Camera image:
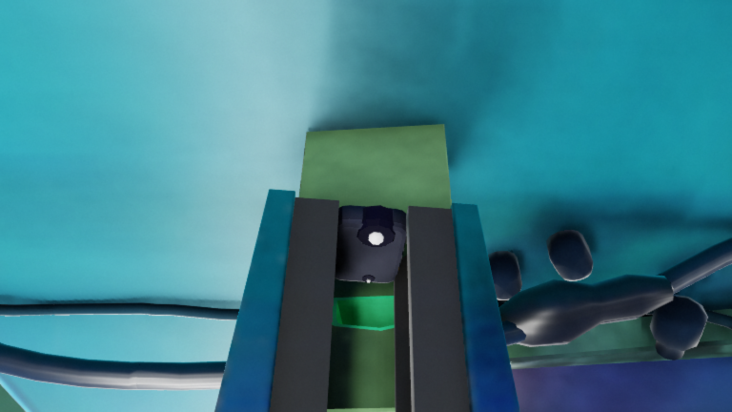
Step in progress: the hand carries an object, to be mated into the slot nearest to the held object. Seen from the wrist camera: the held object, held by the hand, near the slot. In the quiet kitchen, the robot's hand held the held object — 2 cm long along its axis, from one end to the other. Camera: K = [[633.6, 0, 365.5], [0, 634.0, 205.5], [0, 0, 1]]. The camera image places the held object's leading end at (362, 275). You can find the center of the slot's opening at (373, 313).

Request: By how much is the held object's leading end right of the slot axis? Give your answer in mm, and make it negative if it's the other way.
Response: -1.0
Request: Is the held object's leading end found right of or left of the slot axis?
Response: Left
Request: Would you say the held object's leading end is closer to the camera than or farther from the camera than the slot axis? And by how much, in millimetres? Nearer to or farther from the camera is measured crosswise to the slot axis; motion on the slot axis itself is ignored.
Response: Farther, 5.4 mm
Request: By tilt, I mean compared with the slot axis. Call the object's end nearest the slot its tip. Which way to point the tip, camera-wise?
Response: Toward the camera.
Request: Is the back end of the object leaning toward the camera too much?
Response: Yes
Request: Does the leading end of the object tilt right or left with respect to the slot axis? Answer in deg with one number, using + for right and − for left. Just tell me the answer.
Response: -10.6
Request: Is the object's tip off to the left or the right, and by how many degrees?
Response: The left, 10.6°
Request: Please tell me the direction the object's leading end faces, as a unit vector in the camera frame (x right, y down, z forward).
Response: [-0.10, 0.63, 0.77]
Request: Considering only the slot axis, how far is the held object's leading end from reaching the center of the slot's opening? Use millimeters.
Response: 5.4 mm
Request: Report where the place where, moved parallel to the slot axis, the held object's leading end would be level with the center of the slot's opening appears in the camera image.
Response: (365, 291)
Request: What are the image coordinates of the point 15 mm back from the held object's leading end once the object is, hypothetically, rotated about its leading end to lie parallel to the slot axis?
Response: (354, 226)
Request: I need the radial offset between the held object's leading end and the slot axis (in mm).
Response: 5.5 mm
